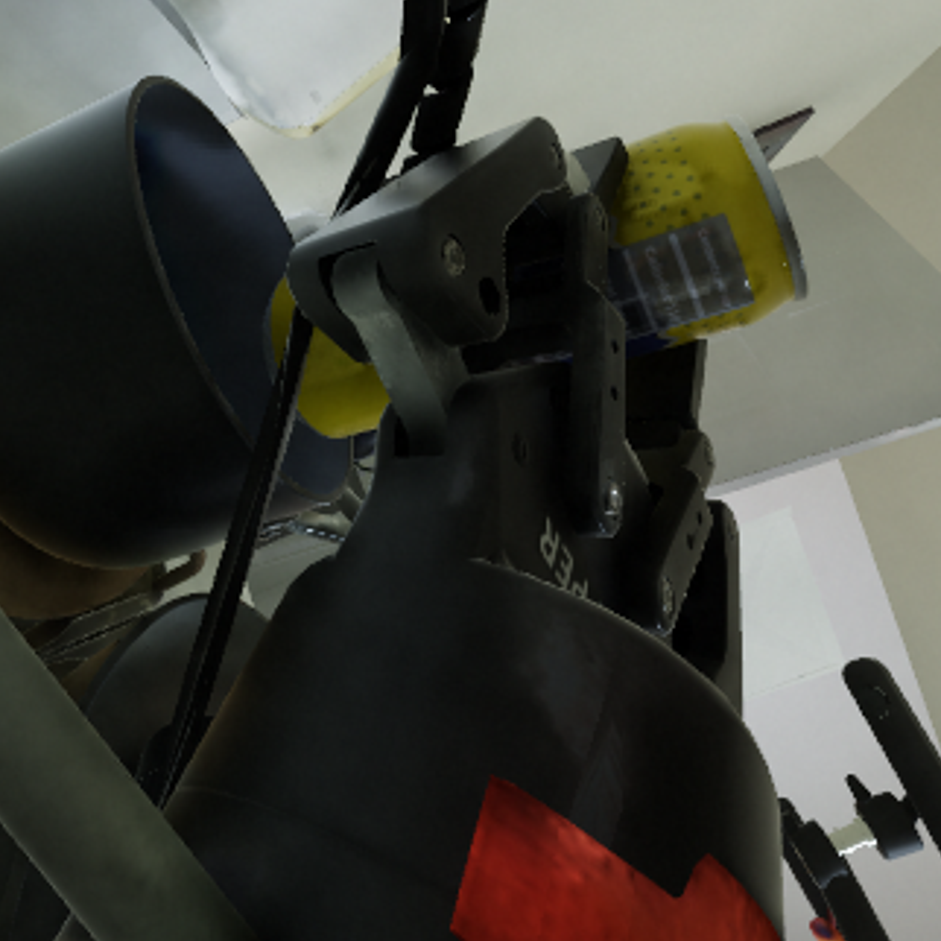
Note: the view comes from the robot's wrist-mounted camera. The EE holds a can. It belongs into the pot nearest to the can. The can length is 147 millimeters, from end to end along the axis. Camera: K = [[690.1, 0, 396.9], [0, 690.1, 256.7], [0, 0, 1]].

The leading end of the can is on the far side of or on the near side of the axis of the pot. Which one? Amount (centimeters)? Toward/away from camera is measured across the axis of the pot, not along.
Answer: Unclear from this view: probably between 2.8 cm to the near side and 1.2 cm to the near side. I'd look again from closer, or from another side.

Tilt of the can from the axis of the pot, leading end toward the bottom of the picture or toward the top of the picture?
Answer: up

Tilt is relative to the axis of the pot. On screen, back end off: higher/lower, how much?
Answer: Lower, 3°

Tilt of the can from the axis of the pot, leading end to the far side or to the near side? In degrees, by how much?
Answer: far side, 15 degrees

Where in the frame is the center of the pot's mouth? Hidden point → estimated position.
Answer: [262, 283]

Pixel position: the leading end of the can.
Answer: [303, 358]

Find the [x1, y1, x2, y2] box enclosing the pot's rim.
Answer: [134, 82, 350, 492]

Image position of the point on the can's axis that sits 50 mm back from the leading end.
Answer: [437, 314]

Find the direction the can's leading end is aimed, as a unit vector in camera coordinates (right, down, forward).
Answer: [-0.88, 0.33, 0.35]

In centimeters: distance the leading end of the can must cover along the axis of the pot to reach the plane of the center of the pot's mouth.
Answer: 1.1 cm

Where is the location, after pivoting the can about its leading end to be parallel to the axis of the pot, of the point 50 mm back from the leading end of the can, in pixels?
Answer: [440, 301]

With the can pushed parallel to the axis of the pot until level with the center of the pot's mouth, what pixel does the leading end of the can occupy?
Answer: [275, 370]
